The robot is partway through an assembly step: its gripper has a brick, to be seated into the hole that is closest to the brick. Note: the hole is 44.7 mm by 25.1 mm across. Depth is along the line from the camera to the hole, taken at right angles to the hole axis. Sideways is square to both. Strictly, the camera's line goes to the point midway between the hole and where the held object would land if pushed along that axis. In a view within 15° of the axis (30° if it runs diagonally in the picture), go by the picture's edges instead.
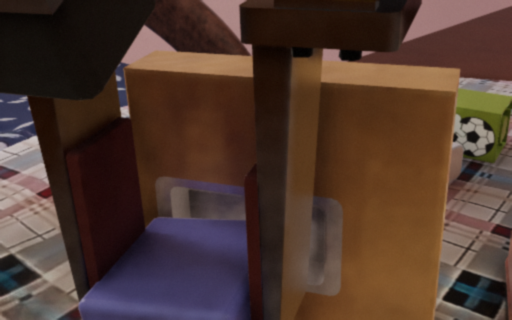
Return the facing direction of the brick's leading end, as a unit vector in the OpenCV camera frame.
[0.33, -0.43, 0.84]
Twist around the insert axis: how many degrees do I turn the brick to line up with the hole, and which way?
7°, clockwise
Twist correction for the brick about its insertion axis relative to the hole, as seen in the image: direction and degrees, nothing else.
clockwise 7°
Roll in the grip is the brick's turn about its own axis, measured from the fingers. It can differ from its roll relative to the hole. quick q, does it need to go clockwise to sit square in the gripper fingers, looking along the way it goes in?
yes
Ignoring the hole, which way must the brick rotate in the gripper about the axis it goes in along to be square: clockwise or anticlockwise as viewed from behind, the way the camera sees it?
clockwise
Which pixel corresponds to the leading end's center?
[224, 247]
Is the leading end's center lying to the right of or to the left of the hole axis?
left
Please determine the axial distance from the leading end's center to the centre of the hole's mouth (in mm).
4.5 mm
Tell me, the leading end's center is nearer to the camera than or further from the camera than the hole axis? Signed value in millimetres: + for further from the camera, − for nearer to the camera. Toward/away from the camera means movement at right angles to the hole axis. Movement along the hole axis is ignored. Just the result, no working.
+4.2
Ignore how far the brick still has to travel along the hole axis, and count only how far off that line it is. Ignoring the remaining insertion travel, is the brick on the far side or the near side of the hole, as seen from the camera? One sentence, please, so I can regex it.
It is on the far side.
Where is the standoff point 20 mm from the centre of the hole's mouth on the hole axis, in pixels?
[218, 276]
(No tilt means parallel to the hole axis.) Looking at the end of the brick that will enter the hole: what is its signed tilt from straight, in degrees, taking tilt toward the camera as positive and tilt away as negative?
2°
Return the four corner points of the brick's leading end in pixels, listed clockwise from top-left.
[154, 214], [285, 218], [296, 281], [169, 272]
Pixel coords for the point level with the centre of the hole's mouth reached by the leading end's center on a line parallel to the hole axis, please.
[230, 238]
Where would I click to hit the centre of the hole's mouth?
[245, 235]
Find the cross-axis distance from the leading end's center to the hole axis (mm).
5.2 mm
